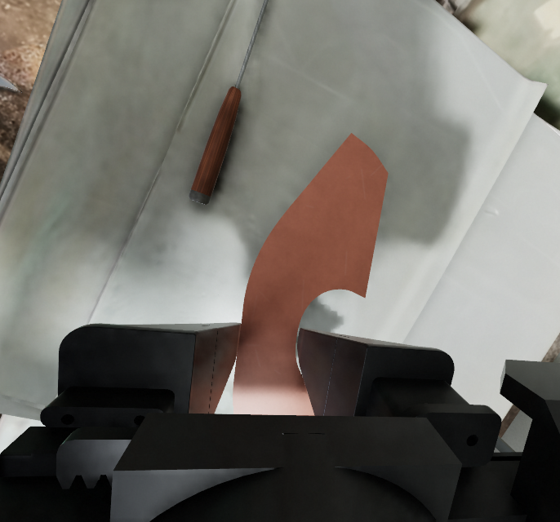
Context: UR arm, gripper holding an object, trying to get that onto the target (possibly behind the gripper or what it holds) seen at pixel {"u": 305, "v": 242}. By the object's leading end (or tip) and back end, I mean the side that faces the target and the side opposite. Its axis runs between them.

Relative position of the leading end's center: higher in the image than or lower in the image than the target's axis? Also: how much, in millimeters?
lower, 27.9 mm

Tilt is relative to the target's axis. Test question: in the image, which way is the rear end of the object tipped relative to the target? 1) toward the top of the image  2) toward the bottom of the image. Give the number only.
1

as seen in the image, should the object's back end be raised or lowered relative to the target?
it should be lowered.
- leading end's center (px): [307, 307]
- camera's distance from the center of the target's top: 19.3 cm
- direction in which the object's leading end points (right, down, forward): [-0.19, -0.05, 0.98]
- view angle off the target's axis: 10°
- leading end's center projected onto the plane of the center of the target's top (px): [297, 281]
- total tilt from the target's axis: 8°
